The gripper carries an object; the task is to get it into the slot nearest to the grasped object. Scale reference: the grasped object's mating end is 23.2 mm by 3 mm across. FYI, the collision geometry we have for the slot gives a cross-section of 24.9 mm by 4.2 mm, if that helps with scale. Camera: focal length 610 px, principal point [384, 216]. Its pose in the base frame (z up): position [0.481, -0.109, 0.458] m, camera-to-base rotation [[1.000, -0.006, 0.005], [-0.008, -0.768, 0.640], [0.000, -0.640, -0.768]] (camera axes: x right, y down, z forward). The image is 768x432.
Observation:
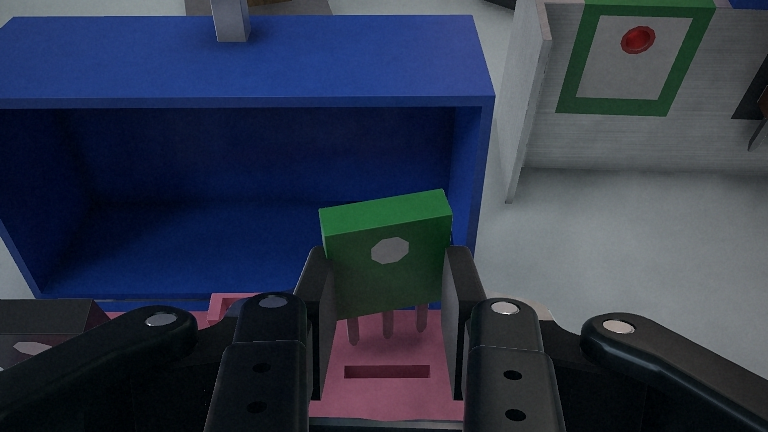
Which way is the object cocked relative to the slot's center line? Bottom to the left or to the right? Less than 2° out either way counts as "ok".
ok
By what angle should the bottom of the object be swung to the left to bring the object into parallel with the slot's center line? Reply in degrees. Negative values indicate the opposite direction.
1
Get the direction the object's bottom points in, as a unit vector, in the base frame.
[0.01, -0.06, -1.00]
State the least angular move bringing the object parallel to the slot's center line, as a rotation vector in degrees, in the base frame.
[3, 1, 0]
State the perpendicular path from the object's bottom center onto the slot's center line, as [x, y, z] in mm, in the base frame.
[-0.1, -9.5, 0.0]
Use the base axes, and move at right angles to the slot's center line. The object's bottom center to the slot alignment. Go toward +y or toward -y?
-y
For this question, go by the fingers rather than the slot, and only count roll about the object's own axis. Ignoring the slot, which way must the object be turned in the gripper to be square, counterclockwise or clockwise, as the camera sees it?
It must be turned clockwise in the gripper.
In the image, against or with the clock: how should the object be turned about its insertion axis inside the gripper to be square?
with the clock
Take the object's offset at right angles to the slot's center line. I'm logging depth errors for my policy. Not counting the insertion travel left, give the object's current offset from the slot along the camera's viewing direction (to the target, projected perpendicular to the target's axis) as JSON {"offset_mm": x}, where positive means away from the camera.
{"offset_mm": 9.5}
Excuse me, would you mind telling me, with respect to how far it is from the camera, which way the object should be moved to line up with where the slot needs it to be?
Nearer the camera
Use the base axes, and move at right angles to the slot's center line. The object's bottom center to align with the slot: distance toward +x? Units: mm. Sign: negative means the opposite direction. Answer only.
-0.1
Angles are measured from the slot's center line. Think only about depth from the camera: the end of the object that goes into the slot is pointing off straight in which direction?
Toward the camera
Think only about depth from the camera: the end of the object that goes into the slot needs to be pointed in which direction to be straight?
Away from the camera
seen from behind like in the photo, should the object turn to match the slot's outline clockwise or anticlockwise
clockwise
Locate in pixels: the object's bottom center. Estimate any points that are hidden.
[387, 337]
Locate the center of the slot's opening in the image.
[387, 371]
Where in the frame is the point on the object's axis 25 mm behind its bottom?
[386, 286]
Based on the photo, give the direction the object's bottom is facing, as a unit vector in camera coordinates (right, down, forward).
[0.01, 0.69, 0.73]
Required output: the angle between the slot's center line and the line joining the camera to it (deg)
25
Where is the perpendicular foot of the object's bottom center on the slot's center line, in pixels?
[387, 367]
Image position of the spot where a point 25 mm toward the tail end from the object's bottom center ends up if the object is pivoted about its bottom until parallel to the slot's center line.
[388, 291]
